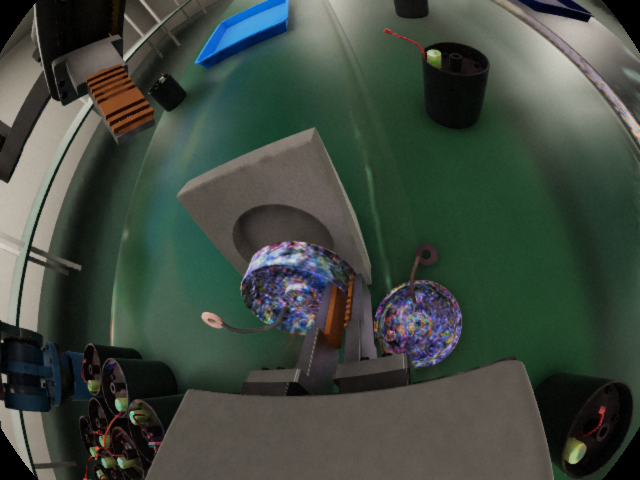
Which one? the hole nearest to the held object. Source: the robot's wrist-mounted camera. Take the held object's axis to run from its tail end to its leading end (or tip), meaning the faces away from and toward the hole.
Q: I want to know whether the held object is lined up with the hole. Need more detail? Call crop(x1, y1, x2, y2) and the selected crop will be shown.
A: crop(180, 70, 480, 370)
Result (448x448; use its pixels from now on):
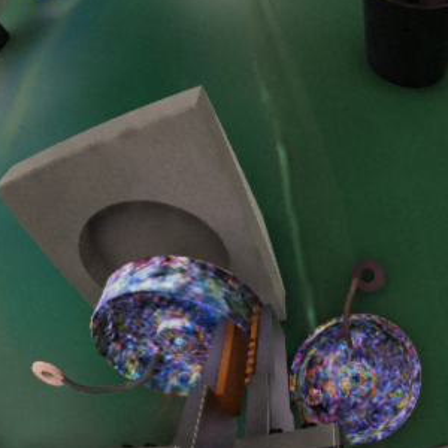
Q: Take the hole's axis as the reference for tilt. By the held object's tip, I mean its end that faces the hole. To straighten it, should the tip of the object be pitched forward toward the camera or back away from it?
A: The tip should be pitched forward toward the camera.
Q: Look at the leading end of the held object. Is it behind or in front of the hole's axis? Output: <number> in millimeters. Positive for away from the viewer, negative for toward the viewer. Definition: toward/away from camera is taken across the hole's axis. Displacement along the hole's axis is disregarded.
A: -6.3
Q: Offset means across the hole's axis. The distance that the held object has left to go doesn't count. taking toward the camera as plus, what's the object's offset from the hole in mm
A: +6.3 mm
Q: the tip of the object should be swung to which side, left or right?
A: left
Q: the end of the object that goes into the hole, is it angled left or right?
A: right
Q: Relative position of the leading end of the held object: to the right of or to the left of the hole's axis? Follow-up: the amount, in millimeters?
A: right, 19.9 mm
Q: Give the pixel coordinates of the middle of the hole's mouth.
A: (152, 263)
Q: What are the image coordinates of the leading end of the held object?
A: (183, 317)
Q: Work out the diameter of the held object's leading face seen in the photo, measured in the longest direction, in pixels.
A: 163 px
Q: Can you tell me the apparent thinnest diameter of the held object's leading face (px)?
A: 106 px
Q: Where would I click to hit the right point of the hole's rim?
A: (228, 279)
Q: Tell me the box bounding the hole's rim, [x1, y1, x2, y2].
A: [78, 200, 230, 310]
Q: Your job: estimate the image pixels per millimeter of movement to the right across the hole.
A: 1.9
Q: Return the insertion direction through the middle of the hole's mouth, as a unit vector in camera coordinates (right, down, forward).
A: [0.08, -0.70, 0.71]
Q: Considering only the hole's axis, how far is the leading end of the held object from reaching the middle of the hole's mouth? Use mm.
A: 33.8 mm
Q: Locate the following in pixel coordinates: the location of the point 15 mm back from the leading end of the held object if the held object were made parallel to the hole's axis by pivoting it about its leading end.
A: (179, 346)
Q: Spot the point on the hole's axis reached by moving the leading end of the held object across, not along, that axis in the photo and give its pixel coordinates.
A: (138, 316)
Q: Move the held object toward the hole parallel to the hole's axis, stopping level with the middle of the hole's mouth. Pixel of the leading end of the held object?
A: (192, 263)
